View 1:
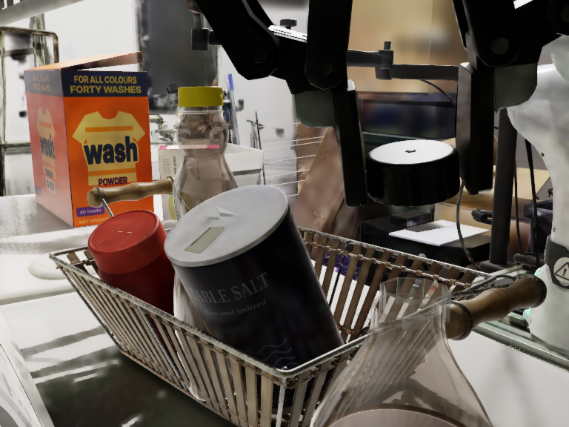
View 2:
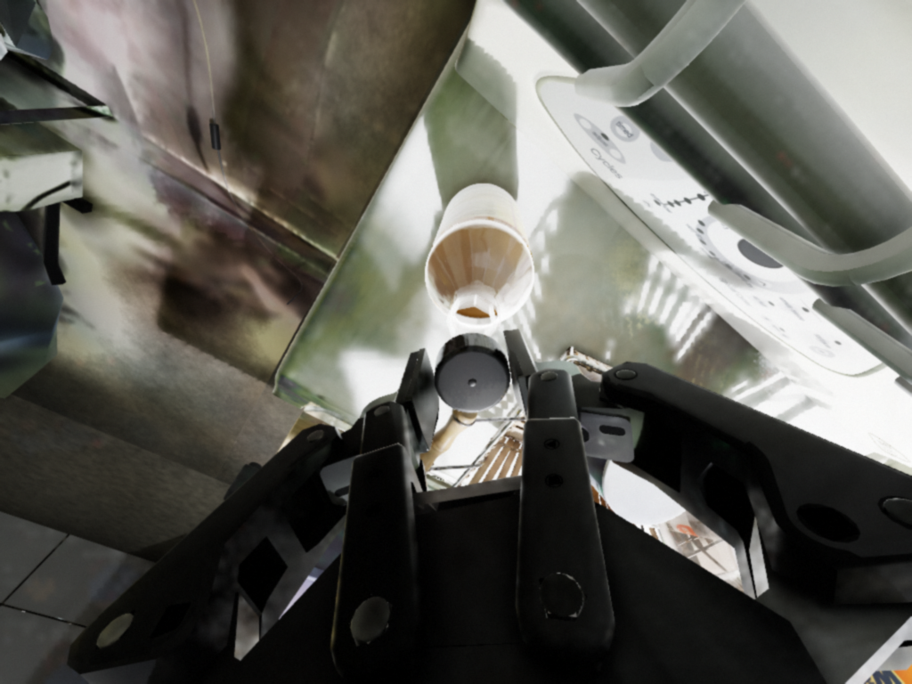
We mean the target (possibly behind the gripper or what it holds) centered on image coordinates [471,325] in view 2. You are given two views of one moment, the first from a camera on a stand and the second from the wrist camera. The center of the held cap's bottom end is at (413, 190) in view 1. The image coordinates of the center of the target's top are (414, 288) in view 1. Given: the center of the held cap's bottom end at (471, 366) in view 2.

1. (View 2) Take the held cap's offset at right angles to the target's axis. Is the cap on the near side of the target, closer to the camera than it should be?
Yes
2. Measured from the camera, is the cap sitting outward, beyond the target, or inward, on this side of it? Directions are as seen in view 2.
Inward
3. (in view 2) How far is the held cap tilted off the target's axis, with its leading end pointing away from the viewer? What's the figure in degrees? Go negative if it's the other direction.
+11
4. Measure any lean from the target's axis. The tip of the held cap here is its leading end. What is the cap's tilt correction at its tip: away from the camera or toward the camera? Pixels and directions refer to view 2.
The tip needs 11° toward the camera.
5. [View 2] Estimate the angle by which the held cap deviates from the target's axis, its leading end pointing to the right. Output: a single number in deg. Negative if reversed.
-3
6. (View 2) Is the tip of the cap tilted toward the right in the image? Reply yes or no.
no
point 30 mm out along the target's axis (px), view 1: (419, 203)
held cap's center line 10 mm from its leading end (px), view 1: (412, 160)
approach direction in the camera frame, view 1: [0.00, 0.98, 0.22]
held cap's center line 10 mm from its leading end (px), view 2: (471, 378)
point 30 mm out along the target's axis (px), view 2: (467, 363)
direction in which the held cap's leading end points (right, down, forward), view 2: [0.03, -0.42, 0.91]
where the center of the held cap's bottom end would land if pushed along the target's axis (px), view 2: (475, 321)
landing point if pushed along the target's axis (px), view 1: (407, 290)
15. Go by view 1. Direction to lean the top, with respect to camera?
Away from the camera.
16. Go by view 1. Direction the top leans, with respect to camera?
Toward the camera.
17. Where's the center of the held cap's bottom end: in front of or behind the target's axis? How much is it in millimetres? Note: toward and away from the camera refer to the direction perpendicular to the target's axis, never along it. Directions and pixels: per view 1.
2 mm in front
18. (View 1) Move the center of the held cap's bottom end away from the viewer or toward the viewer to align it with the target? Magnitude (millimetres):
2 mm away
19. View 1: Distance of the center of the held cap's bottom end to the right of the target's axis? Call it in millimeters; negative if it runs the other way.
-2
